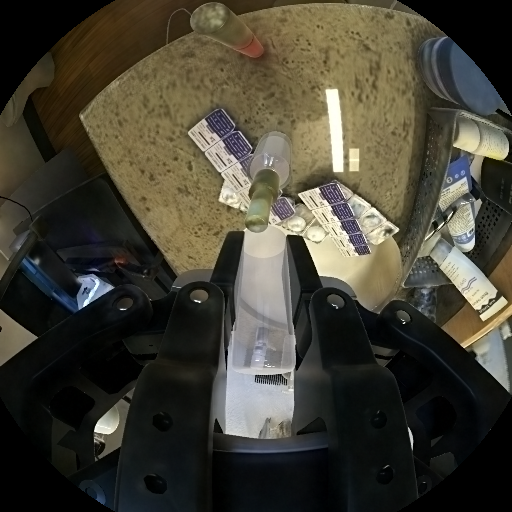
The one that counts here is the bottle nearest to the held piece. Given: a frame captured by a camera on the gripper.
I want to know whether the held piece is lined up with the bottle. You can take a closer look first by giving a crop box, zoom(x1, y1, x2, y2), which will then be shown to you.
zoom(200, 200, 340, 340)
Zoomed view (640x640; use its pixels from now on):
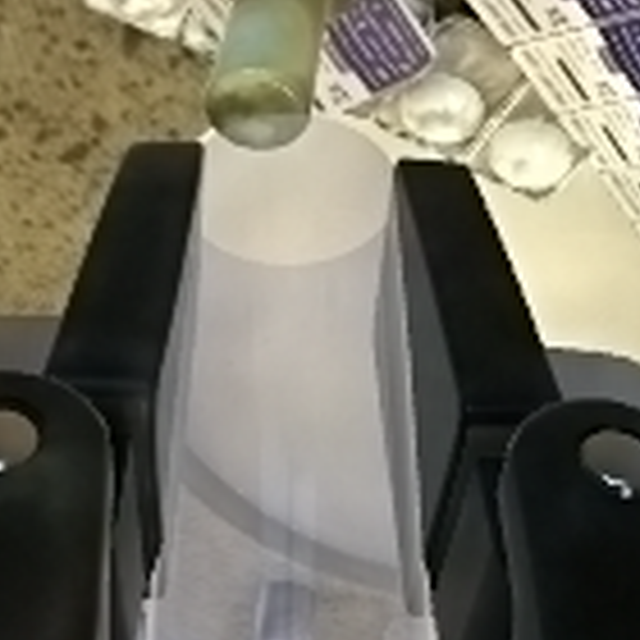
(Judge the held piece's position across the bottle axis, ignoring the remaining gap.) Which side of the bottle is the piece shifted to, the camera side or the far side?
The camera side, 3 mm.
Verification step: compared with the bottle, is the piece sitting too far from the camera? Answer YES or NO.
NO
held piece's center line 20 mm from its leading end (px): (289, 365)
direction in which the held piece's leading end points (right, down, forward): [0.02, -0.76, 0.65]
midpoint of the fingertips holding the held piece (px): (291, 242)
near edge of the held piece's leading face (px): (309, 112)
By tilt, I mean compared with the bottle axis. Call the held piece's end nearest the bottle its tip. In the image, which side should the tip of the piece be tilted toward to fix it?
Right
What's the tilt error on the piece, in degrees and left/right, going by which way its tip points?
8° left
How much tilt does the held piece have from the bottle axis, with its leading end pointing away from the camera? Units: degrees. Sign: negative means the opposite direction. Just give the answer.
+1
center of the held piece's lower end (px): (288, 195)
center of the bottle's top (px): (255, 115)
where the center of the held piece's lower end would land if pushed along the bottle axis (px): (306, 104)
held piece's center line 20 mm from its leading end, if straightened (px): (254, 363)
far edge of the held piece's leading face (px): (271, 264)
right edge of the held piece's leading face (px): (394, 208)
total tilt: 8 degrees
